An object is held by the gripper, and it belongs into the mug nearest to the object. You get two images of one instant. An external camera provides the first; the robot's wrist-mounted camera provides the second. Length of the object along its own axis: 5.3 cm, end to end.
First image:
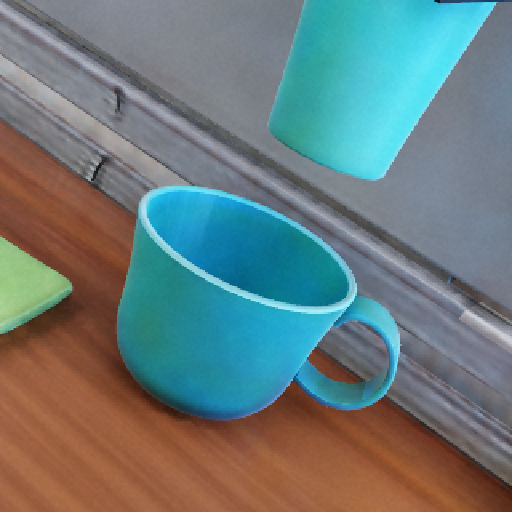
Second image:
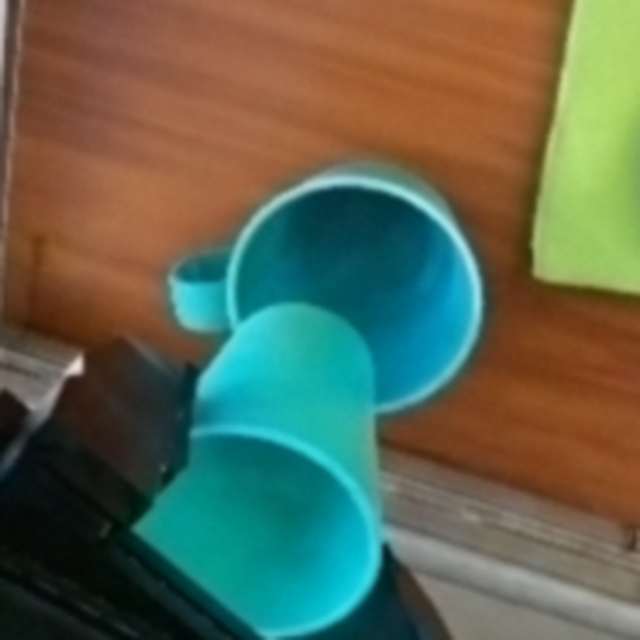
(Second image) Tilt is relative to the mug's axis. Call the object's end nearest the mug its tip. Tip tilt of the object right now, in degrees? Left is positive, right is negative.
+1.7°

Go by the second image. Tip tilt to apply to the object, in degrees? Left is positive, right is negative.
-1.7°

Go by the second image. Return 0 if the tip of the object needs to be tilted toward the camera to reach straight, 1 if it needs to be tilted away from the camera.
1

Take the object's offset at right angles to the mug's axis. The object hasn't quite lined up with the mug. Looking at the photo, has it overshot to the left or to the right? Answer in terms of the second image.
It has overshot to the left.

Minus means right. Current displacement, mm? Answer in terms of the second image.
6 mm

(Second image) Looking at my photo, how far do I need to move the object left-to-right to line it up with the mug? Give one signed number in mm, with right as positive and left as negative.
+6 mm

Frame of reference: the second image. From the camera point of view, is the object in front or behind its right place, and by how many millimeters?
Behind, 4 mm

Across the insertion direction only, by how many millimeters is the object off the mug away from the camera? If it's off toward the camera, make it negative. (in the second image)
+4 mm

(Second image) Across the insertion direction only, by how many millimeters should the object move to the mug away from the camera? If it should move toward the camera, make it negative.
-4 mm
